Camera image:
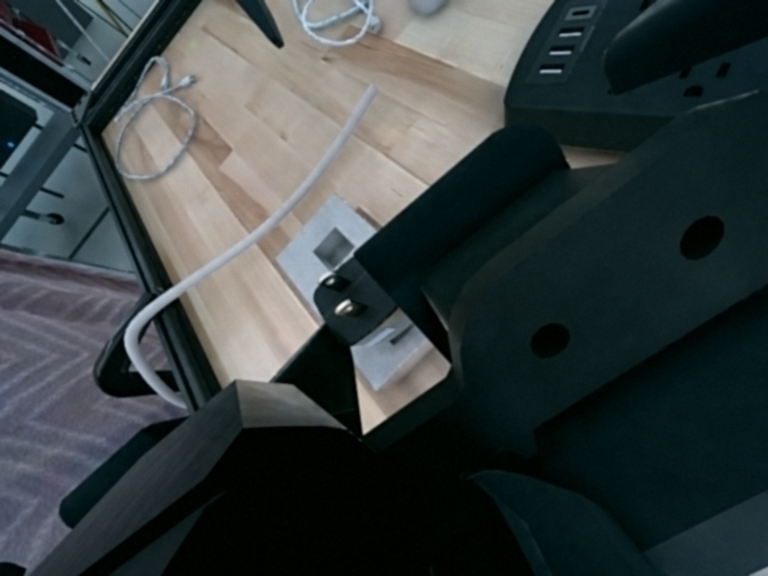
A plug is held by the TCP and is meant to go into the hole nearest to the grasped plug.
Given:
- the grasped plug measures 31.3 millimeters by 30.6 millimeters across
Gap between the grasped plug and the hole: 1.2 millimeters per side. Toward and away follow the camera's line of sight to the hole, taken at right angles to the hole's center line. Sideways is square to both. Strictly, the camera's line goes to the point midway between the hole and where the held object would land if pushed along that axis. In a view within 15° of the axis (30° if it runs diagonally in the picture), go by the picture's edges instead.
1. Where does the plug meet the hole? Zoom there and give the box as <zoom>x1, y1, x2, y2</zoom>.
<zoom>300, 200, 490, 390</zoom>
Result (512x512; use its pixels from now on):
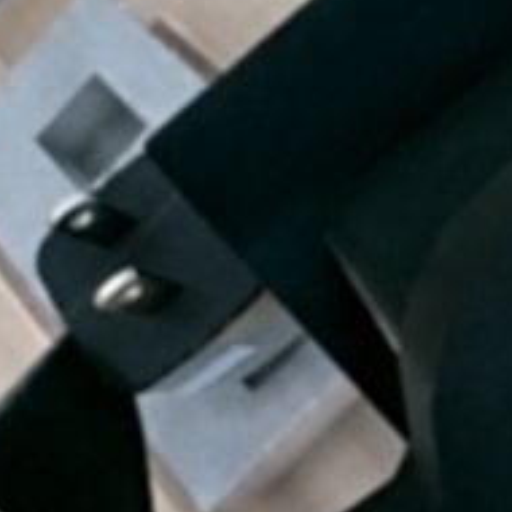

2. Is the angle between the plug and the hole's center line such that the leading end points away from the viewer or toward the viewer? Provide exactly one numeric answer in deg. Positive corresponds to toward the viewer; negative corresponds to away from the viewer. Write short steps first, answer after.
Leading end at [228, 293]
50 mm back along its center line: [102, 252]
If it were straight, that would be at [94, 234]
The difference has a component of 14.7 px toward the viewer
At about 6.39 px/mm, that's 14.7 / 6.39 = 2.3 mm
Its back end leans asin(2.3 / 50) = 3° that way, so its leading end points away from the viewer
=> -3

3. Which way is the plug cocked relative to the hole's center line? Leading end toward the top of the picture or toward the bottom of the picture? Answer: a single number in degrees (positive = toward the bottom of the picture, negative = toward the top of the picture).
-2

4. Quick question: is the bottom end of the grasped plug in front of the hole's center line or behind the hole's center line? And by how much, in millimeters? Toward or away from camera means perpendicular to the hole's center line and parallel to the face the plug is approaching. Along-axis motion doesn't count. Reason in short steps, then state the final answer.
Leading end at [228, 293], hole at [242, 296]
Gap along the axis ≈ 13.0 mm
Pushed straight in, it lands at [250, 302]
Its miss has a component of 9.7 px toward the viewer
Scale that way ≈ 4.38 px/mm
Offset = 9.7 / 4.38 = 2.2 mm
=> 2.2 mm in front

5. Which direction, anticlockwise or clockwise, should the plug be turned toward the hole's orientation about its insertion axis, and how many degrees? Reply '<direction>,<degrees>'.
anticlockwise,8

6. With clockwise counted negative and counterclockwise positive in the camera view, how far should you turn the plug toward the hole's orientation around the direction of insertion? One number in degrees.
+8°
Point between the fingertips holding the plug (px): [184, 289]
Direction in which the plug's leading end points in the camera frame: [0.33, 0.18, 0.93]
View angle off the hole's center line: 22 deg
